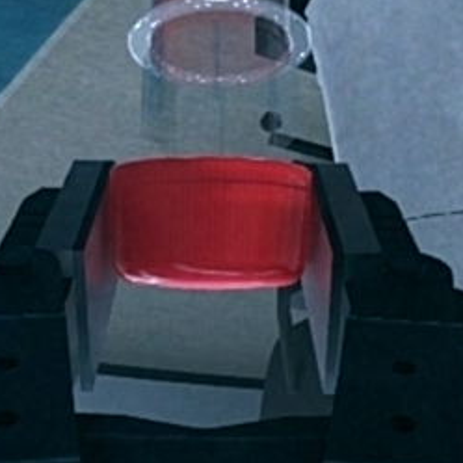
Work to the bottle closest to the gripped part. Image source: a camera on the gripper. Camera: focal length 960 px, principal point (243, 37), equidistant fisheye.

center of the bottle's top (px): (220, 135)
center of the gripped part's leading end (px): (210, 171)
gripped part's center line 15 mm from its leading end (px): (209, 266)
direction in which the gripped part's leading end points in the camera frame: [0.00, -0.96, 0.28]
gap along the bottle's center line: 8 mm
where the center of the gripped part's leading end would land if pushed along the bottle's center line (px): (210, 126)

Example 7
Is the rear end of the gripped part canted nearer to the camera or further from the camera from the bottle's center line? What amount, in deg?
further, 13.1 degrees

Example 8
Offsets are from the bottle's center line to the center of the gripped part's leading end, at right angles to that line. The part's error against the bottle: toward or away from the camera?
Toward

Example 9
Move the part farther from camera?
Yes
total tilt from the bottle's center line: 13.1 degrees
